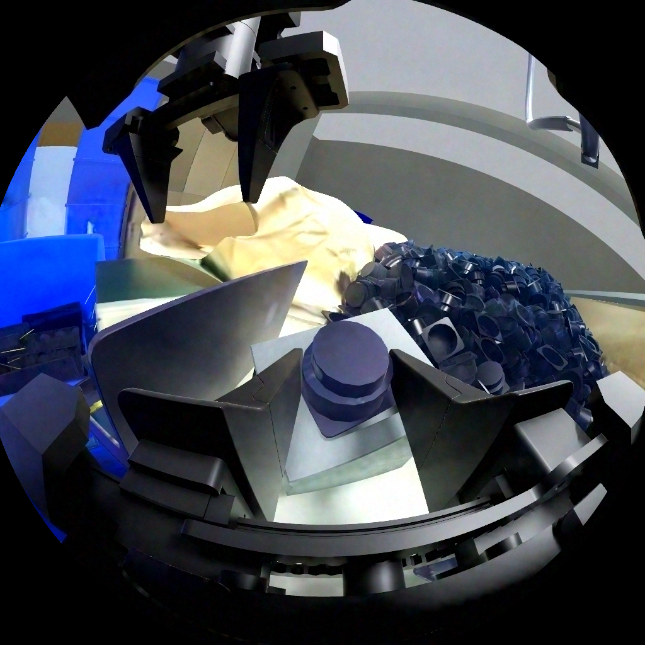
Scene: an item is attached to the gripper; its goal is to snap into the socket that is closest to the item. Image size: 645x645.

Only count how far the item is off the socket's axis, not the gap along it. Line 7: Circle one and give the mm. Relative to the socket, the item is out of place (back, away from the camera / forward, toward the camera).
Forward, toward the camera, 2 mm
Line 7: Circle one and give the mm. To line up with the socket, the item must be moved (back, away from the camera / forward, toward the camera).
Back, away from the camera, 2 mm
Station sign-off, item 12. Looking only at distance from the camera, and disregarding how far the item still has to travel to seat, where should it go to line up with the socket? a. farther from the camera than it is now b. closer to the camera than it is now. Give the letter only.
a
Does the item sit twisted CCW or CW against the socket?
It sits twisted 5° CCW.
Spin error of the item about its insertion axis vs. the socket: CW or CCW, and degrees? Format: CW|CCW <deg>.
CCW 5
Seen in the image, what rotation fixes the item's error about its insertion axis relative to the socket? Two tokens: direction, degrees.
clockwise 5
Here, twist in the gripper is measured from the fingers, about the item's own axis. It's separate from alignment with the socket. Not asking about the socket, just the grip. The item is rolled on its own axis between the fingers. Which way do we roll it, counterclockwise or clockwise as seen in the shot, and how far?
Clockwise, 27°
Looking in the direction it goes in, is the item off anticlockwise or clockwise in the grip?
anticlockwise
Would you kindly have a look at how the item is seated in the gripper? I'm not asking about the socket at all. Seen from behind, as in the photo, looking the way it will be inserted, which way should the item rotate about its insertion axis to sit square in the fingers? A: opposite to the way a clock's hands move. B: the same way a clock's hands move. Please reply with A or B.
B
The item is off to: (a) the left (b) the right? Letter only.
a
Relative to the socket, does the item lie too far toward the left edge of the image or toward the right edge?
It lies too far toward the left edge.
